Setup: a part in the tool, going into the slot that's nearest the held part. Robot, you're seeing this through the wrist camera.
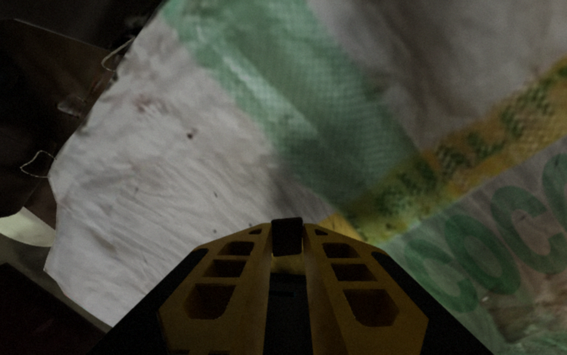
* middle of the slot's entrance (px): x=279, y=293
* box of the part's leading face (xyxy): [272, 251, 301, 257]
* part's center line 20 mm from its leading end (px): x=287, y=225
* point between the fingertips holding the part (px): x=287, y=230
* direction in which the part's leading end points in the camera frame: [0.01, 0.91, 0.42]
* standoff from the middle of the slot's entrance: 32 mm
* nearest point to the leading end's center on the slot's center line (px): x=279, y=261
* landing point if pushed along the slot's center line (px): x=286, y=286
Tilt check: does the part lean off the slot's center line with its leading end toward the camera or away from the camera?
toward
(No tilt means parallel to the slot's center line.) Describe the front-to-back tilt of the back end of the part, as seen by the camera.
Leaning away from the camera
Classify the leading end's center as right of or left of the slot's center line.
right
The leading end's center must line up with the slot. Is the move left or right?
left
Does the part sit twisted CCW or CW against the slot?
It sits twisted 12° CCW.
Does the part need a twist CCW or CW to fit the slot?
It needs a 12° twist CW.
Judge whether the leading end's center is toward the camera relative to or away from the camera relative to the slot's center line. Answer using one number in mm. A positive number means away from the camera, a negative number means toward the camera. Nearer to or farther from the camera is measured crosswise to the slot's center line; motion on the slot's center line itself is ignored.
4
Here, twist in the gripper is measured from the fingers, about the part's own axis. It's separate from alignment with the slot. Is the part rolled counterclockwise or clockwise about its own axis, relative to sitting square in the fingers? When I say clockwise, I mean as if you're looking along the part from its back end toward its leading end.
counterclockwise
